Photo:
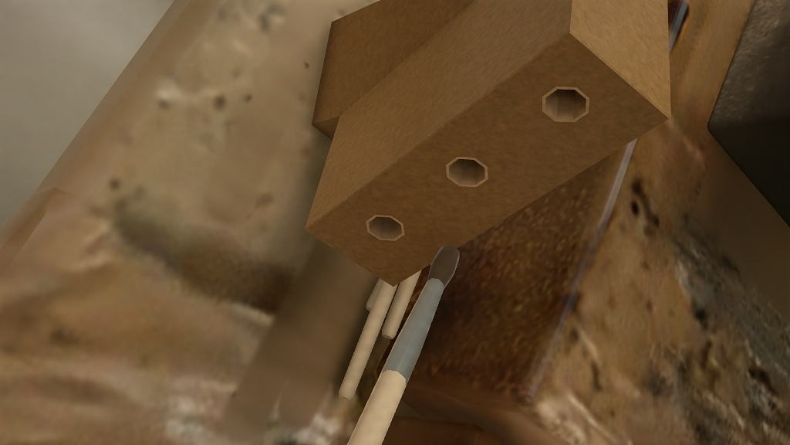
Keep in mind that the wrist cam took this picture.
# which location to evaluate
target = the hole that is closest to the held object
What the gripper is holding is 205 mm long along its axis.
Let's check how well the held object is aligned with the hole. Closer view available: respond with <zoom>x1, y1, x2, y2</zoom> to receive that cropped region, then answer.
<zoom>340, 90, 600, 350</zoom>
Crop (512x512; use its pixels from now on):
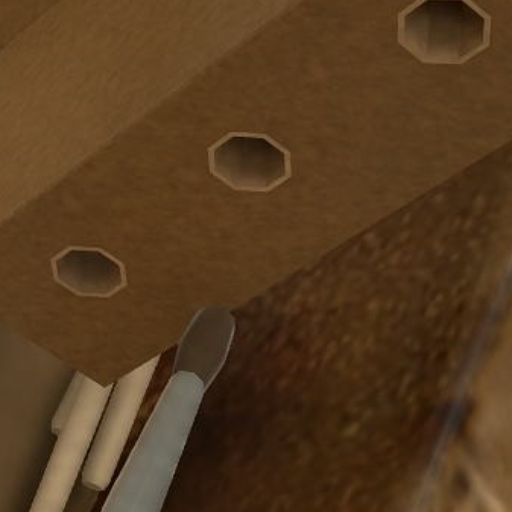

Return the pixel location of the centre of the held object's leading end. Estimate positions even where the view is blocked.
[222, 305]

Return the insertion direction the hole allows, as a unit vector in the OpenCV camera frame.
[0.17, -0.75, 0.64]

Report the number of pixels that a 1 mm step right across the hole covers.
7.1

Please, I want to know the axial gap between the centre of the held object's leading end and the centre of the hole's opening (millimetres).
27 mm

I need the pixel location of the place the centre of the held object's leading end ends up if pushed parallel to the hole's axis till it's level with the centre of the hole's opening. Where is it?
[247, 162]

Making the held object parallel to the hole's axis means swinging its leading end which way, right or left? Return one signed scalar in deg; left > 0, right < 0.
+8

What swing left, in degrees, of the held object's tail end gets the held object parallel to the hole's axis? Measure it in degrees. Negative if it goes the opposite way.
-8

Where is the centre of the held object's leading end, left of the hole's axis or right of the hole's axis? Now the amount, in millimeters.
0 mm

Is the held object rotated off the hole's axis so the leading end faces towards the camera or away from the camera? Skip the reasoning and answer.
Away

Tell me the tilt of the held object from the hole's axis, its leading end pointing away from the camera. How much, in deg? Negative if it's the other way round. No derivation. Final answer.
+14
